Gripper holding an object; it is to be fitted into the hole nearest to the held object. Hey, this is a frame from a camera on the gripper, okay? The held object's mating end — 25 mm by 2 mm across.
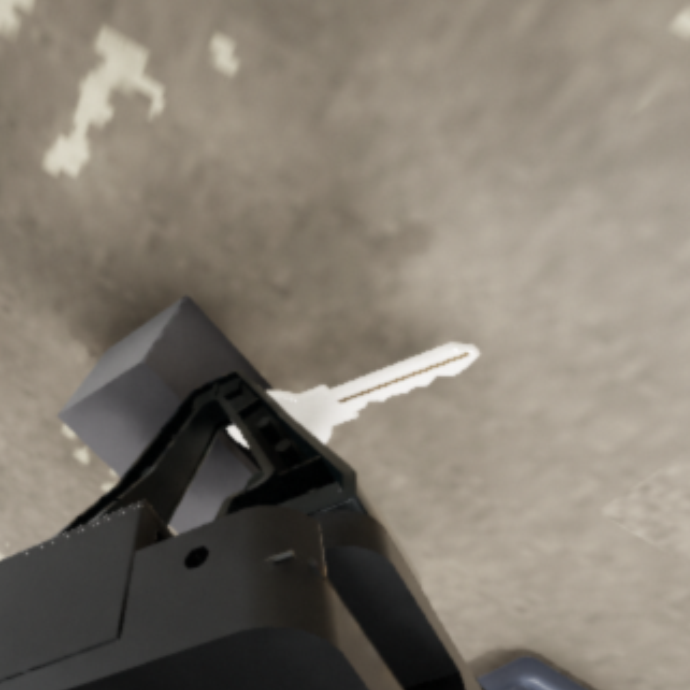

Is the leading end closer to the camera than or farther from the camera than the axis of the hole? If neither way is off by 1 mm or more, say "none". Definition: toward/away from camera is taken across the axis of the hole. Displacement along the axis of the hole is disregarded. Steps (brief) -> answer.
Leading end at (238, 439), hole at (241, 440)
Gap along the axis ≈ 4.7 mm
Pushed straight in, it lands at (224, 445)
Its miss has a component of 17.5 px closer to the camera
Scale that way ≈ 2.52 px/mm
Offset = 17.5 / 2.52 = 6.9 mm
Final answer: closer
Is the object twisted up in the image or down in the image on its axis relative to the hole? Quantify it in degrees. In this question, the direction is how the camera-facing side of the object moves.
down, 17°
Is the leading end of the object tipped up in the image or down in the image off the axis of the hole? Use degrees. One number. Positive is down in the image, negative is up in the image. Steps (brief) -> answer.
Leading end at (238, 439)
50 mm back along its center line: (421, 369)
If it were straight, that would be at (415, 355)
The difference has a component of 15.3 px down in the image
At about 5.09 px/mm, that's 15.3 / 5.09 = 3.0 mm
Its tail end leans asin(3.0 / 50) = 3° that way, so its leading end points up in the image
Final answer: -3
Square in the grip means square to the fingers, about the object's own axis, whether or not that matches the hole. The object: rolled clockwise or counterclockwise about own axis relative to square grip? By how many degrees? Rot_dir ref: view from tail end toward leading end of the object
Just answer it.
counterclockwise, 15°
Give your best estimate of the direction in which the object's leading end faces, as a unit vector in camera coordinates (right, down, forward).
[-0.69, 0.36, 0.63]
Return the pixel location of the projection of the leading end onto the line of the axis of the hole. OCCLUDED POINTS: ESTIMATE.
(255, 434)
